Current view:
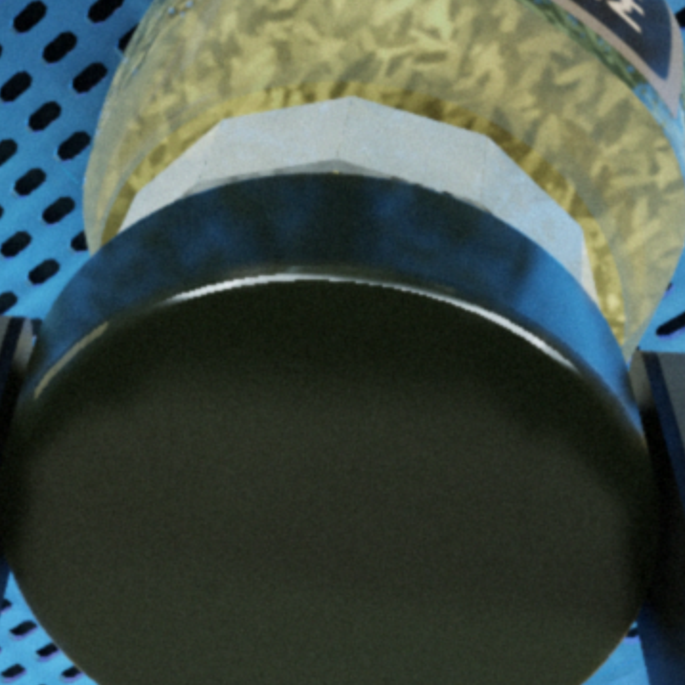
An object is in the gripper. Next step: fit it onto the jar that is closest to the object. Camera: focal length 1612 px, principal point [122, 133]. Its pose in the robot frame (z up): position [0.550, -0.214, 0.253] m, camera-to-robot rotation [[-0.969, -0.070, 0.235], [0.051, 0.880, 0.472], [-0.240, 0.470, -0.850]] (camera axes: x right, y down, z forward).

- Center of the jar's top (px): [334, 388]
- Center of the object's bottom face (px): [321, 427]
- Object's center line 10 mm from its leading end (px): [320, 490]
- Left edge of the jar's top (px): [83, 329]
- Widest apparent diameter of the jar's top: 525 px
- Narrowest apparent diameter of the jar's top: 411 px
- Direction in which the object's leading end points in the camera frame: [0.12, -0.48, 0.87]
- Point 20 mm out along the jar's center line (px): [308, 510]
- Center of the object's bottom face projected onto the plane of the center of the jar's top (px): [329, 391]
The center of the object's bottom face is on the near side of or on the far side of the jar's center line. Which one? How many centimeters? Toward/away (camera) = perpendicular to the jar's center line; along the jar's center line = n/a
0.1 cm to the far side
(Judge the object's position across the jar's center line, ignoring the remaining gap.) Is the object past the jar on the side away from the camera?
Yes
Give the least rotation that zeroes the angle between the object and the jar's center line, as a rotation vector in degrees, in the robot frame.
[0, 7, 0]
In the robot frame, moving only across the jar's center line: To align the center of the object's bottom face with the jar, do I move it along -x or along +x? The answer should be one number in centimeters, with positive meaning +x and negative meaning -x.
-0.1
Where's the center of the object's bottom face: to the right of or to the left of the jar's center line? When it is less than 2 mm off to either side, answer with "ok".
ok
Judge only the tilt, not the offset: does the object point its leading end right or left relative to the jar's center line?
Left
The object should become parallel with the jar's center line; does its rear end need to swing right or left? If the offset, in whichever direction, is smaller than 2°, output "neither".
Left
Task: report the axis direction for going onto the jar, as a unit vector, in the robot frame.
[0.00, 0.00, -1.00]
